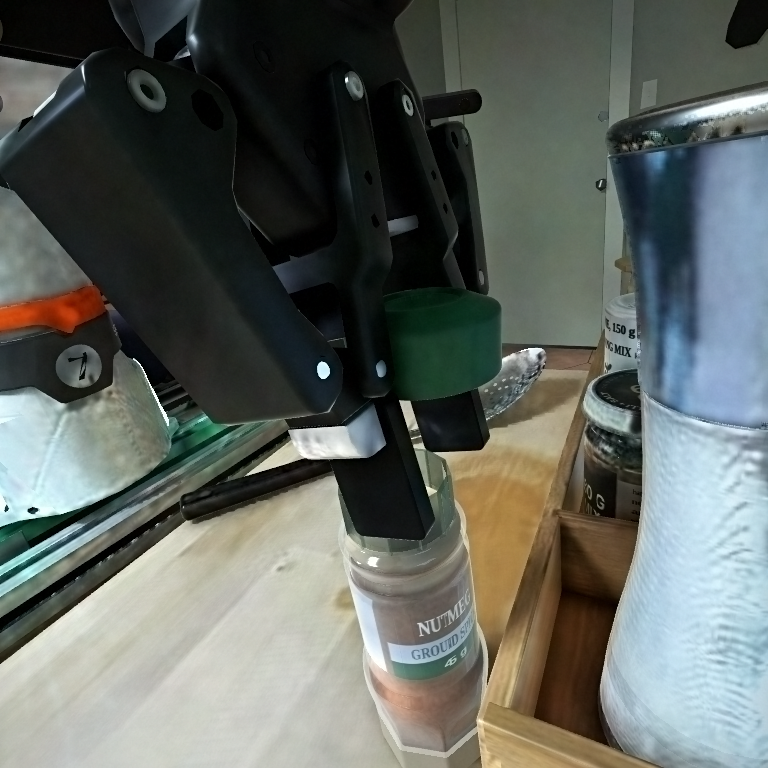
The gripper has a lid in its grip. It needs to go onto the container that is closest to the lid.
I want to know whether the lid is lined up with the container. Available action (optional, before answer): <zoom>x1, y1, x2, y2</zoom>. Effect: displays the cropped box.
<zoom>280, 160, 640, 520</zoom>
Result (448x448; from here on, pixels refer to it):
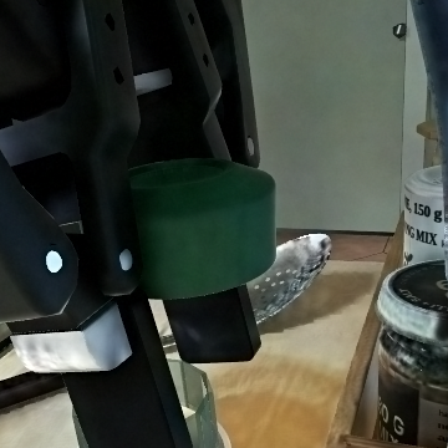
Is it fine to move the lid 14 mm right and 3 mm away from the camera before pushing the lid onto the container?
No. That move goes the wrong way. Shift the lid 14 mm left and 3 mm away from the camera. Then guide it straight on.
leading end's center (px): (181, 261)
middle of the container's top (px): (141, 393)
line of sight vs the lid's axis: 69°
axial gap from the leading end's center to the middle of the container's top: 33 mm
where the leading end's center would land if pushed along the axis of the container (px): (198, 392)
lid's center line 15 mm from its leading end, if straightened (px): (172, 194)
